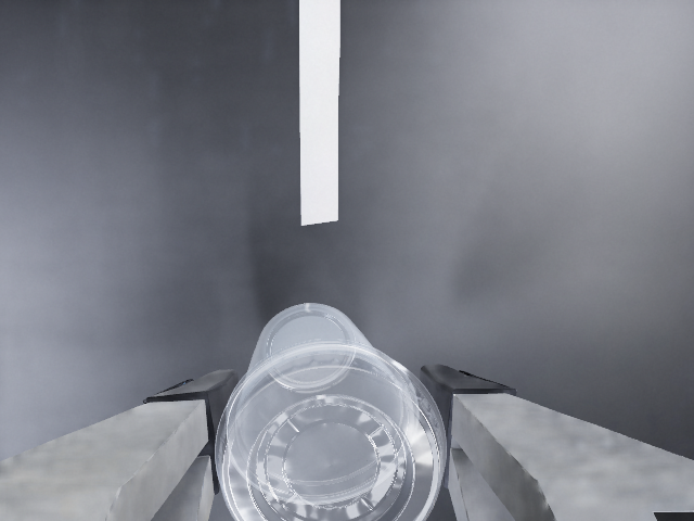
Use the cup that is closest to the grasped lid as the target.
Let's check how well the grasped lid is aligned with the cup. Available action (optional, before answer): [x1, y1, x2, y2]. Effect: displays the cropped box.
[120, 91, 550, 521]
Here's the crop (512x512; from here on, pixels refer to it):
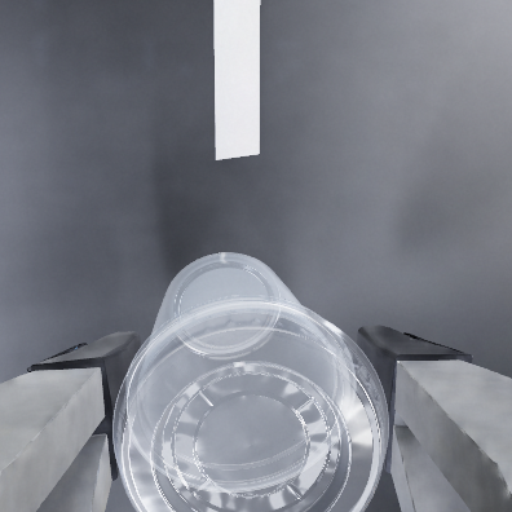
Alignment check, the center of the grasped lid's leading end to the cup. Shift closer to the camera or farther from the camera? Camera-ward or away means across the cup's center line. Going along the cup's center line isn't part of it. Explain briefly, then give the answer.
Leading end at (251, 432), cup at (242, 402)
Gap along the axis ≈ 11.8 mm
Pushed straight on, it lands at (243, 390)
Its miss has a component of 10.9 px closer to the camera
Scale that way ≈ 4.47 px/mm
Offset = 10.9 / 4.47 = 2.4 mm
Answer: Farther
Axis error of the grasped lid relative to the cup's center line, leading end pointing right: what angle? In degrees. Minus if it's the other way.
5
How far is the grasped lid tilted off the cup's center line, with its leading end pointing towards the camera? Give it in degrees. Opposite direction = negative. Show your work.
If it were straight, the grasped lid would be seen about 39° from end-on
It's seen about 28° from end-on
Its tail end leans 39 - 28 = 11° closer to the camera, so its leading end points farther from the camera
Answer: -11
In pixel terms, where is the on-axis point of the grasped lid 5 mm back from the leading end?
(251, 446)
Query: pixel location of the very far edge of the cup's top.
(258, 493)
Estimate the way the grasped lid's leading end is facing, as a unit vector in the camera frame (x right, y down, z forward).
[-0.03, -0.21, 0.98]
